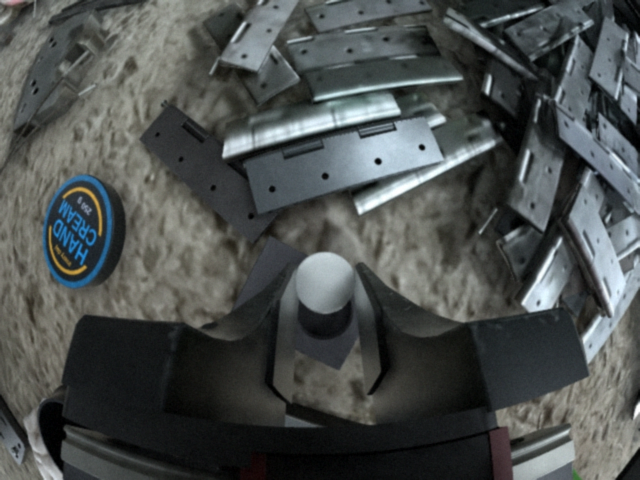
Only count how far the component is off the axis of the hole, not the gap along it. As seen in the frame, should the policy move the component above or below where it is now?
Below

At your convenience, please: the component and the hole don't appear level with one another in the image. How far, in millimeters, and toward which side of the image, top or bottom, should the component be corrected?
Toward the bottom, 15 mm

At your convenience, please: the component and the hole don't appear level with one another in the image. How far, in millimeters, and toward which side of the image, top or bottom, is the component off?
Toward the top, 15 mm

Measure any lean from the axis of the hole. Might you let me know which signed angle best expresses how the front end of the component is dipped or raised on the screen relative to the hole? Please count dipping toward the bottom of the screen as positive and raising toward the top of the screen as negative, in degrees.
+12°

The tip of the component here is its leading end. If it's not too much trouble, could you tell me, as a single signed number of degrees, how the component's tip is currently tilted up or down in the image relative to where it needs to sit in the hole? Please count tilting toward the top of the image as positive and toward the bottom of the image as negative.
-12°

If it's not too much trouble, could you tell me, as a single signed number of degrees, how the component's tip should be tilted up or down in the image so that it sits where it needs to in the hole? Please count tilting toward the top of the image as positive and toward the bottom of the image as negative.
+12°
